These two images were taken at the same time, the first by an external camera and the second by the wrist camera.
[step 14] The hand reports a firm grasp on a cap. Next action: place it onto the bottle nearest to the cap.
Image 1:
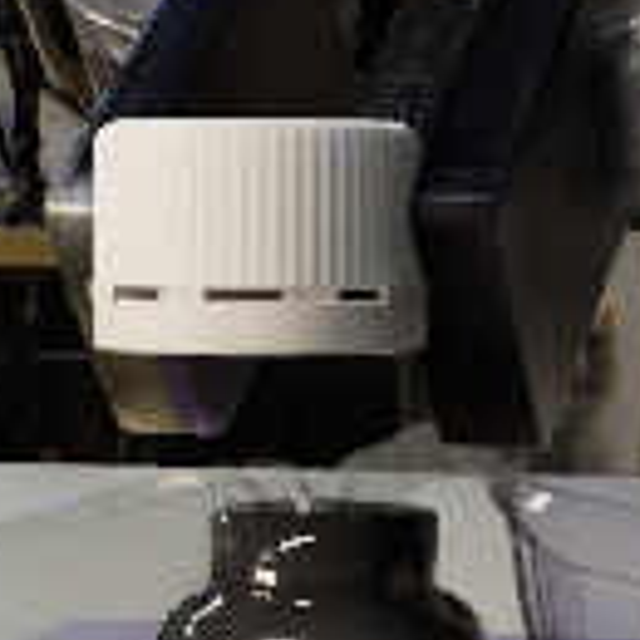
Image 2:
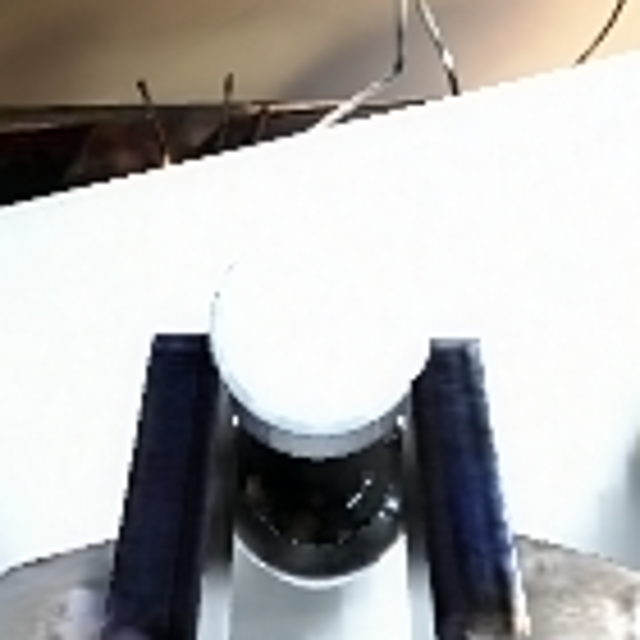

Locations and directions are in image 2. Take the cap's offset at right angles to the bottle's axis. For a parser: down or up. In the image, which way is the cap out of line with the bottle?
up
